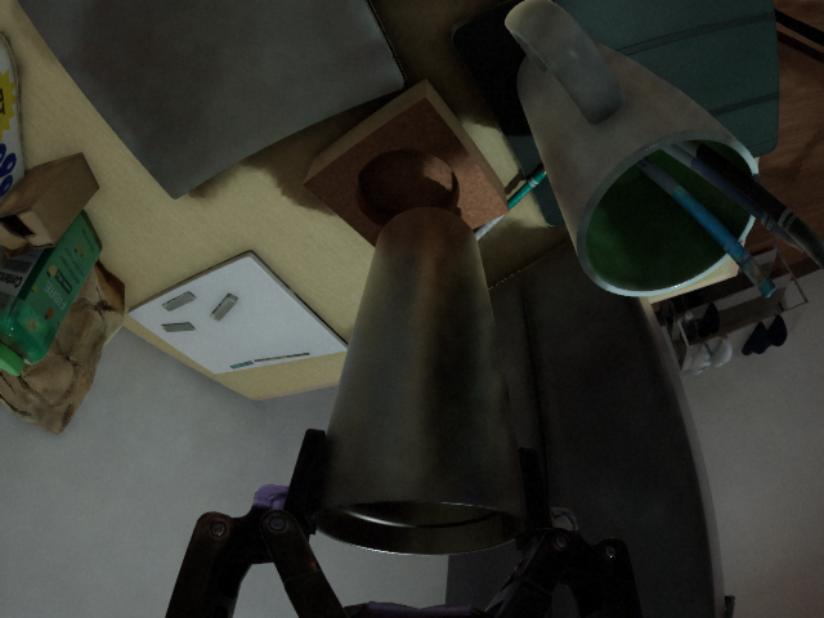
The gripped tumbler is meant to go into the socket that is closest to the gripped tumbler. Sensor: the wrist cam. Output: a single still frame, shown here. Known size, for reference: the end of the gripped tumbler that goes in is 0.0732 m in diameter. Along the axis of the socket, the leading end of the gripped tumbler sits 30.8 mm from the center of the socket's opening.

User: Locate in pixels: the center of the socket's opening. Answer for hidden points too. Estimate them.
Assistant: (407, 194)
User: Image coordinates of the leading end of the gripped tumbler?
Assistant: (427, 251)
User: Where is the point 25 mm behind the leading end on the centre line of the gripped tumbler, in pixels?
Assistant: (426, 271)
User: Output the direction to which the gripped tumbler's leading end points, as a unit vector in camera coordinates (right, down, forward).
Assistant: [0.05, -0.65, 0.76]
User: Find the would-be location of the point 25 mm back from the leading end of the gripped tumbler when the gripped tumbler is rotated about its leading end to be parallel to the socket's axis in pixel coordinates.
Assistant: (427, 278)
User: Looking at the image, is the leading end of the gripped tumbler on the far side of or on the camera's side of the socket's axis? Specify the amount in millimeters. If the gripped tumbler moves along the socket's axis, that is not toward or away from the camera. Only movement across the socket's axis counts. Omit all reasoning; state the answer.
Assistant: 28 mm to the far side
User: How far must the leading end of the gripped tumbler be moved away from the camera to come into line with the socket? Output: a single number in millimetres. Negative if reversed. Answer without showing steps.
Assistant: -28
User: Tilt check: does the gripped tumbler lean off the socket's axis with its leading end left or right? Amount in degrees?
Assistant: 1° right
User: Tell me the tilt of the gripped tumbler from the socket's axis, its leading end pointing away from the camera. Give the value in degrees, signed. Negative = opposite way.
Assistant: +13
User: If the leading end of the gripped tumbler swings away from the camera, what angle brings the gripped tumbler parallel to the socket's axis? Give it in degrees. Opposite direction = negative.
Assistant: -13
